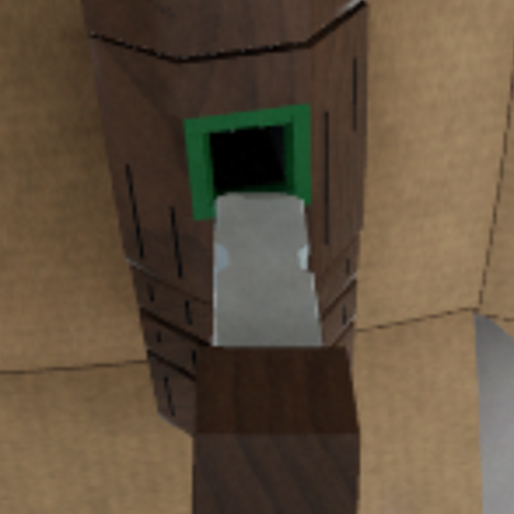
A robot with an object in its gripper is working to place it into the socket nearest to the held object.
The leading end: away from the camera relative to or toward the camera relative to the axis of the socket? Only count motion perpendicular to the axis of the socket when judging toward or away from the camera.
Toward
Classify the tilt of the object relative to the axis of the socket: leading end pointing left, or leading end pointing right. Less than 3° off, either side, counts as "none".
Right
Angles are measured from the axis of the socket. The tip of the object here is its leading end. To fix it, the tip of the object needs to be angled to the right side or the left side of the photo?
It needs to be angled to the left side.
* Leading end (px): (256, 216)
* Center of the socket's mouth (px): (250, 164)
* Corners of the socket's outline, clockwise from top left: (205, 134), (290, 123), (291, 191), (212, 202)
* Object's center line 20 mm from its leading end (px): (261, 312)
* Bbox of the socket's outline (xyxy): [205, 123, 291, 202]
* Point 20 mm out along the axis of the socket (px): (271, 237)
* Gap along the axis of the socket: 19.7 mm
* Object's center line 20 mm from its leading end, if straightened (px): (282, 309)
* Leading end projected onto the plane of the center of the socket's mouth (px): (236, 145)
